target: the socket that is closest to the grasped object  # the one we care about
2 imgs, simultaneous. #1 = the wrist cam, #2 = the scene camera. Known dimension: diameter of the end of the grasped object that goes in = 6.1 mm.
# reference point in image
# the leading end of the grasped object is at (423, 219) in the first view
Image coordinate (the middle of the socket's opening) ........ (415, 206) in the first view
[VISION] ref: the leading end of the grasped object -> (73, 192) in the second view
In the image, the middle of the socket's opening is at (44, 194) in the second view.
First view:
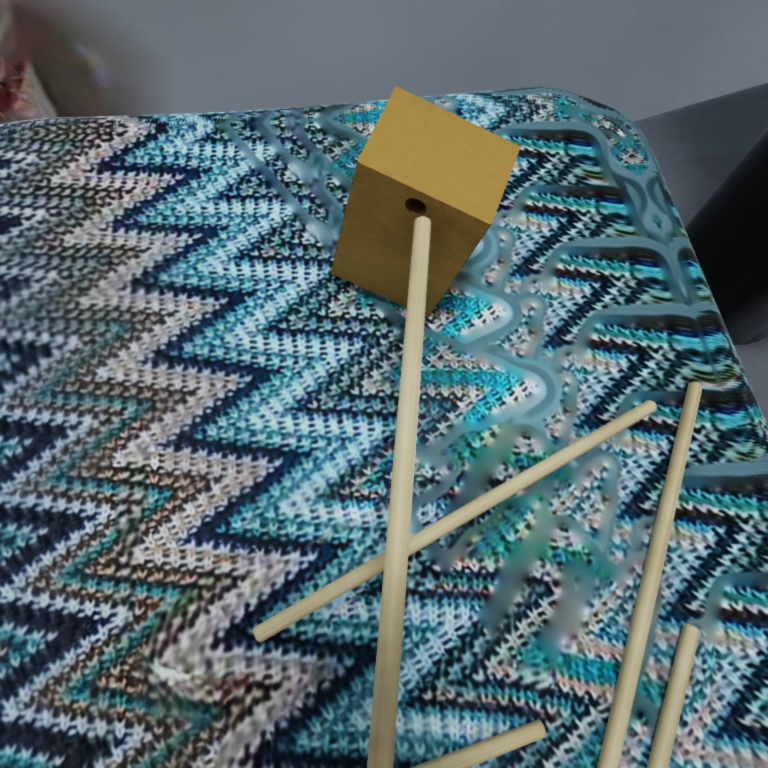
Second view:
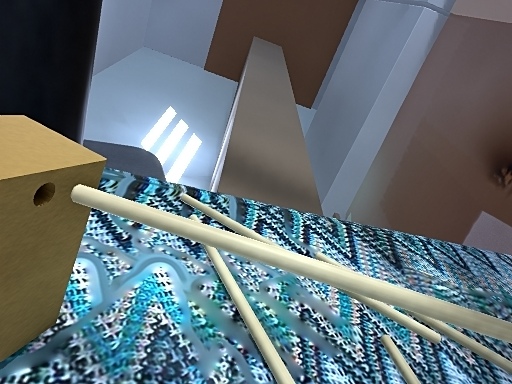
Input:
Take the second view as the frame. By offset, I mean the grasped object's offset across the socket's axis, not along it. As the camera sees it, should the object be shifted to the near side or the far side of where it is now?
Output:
the near side
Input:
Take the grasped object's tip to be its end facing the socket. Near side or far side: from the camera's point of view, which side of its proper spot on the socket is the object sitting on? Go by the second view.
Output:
Far side
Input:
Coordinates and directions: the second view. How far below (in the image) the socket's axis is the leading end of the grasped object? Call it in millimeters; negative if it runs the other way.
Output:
-5.0
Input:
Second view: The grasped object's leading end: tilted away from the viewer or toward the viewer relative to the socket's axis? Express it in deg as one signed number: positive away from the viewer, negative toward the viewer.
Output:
-10.7
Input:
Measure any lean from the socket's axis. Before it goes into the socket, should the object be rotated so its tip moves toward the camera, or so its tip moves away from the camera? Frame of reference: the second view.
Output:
It should be rotated so its tip moves away from the camera.
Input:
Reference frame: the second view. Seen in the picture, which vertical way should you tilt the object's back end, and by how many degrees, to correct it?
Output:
Down, 11.2°
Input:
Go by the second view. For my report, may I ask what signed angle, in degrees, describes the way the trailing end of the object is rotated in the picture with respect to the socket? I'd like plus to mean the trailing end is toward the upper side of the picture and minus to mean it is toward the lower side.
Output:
+11.2°
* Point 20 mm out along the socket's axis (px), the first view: (397, 248)
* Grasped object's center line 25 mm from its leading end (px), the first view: (418, 278)
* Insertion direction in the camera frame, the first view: [0.35, -0.86, 0.37]
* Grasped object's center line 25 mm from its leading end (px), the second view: (150, 216)
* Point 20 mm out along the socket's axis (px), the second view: (97, 223)
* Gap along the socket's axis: 6.5 mm
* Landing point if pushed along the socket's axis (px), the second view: (57, 183)
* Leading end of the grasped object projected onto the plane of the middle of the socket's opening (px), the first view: (428, 206)
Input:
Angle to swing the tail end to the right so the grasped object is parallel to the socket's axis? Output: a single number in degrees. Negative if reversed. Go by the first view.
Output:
-14.9
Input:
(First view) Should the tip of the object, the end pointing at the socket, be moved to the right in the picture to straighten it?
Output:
Yes
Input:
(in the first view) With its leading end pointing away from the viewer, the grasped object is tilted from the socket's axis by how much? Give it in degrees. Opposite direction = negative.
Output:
4.0
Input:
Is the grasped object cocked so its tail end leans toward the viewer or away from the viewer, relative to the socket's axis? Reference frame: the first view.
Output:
Toward
